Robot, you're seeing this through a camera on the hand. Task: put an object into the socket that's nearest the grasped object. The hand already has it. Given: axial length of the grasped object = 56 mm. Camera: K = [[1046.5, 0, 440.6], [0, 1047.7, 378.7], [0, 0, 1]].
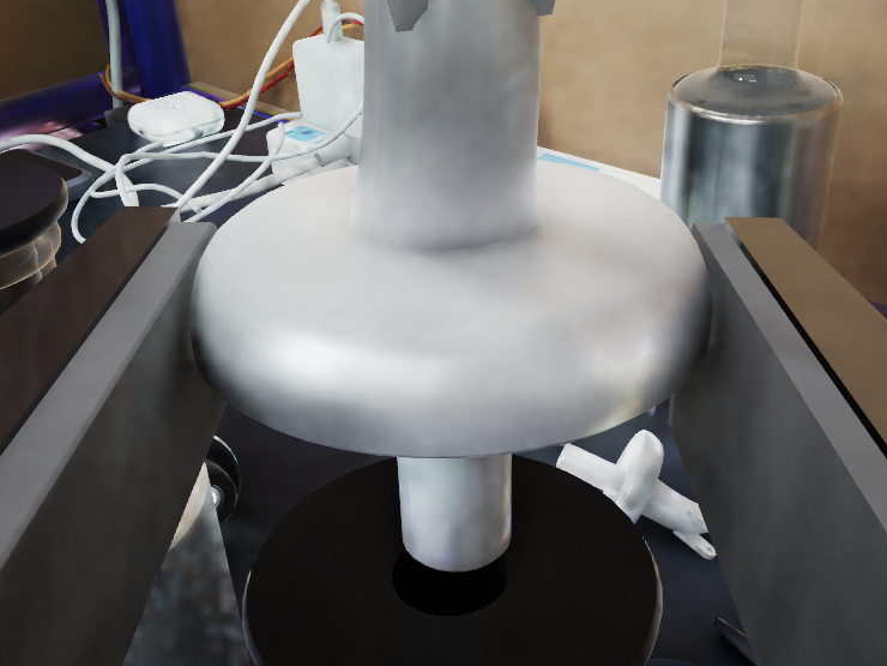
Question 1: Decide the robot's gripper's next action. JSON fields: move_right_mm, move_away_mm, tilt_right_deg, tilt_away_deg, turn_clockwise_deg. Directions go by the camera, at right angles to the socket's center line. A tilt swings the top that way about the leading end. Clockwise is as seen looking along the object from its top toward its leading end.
{"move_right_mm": -0.7, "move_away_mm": -0.1, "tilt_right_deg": -1, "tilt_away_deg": -4, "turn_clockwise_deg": 0}
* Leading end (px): [456, 540]
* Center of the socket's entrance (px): [450, 573]
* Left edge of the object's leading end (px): [402, 542]
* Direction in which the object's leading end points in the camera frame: [0.03, 0.87, 0.48]
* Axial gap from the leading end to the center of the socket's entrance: 0.33 cm
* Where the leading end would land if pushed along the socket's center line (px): [458, 571]
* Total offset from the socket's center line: 0.07 cm
